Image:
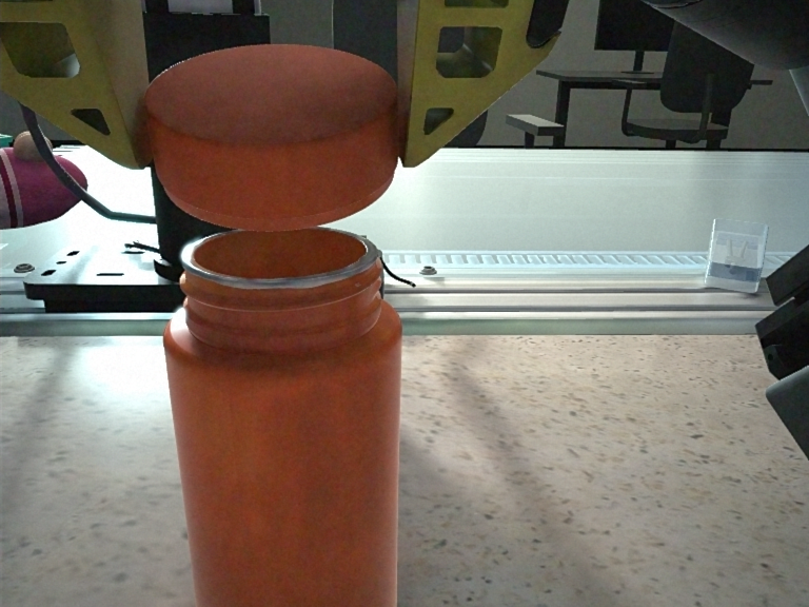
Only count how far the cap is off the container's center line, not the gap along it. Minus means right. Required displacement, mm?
0.7 mm

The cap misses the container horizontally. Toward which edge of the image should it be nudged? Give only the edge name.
left

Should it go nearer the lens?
Yes

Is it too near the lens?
No

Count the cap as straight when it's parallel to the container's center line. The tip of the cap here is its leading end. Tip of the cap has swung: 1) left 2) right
2

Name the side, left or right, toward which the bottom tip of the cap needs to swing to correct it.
left

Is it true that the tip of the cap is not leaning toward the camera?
Yes

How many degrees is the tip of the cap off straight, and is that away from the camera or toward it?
18.3°, away from the camera

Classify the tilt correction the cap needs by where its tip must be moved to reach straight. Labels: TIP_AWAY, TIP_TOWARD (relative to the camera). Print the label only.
TIP_TOWARD
